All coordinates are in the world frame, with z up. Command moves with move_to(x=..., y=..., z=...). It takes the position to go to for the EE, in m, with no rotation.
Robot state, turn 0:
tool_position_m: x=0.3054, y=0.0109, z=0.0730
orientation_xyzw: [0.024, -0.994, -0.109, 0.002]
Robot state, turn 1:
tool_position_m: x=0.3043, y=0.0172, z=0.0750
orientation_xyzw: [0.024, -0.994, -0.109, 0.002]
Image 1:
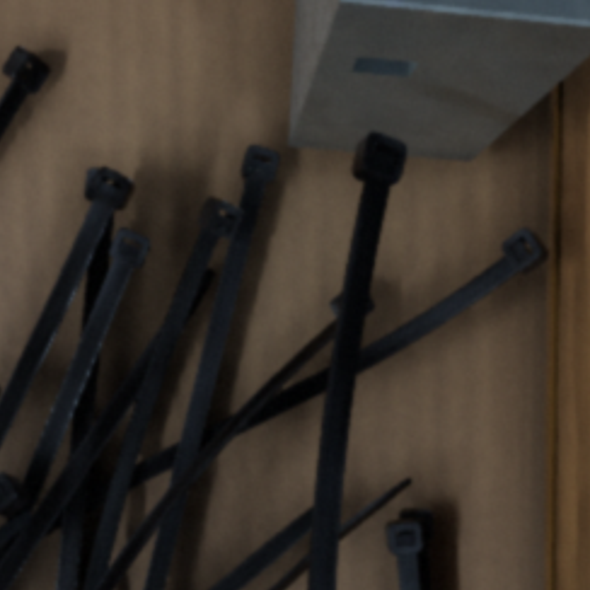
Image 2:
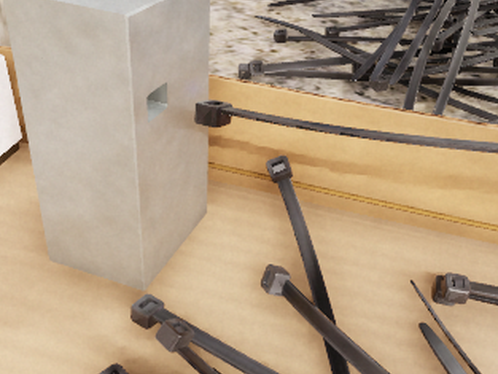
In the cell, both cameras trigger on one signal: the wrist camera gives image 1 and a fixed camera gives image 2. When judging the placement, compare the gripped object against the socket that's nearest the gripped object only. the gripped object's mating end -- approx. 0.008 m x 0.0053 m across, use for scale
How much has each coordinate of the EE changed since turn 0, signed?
x=-0.0011, y=0.0063, z=0.0020
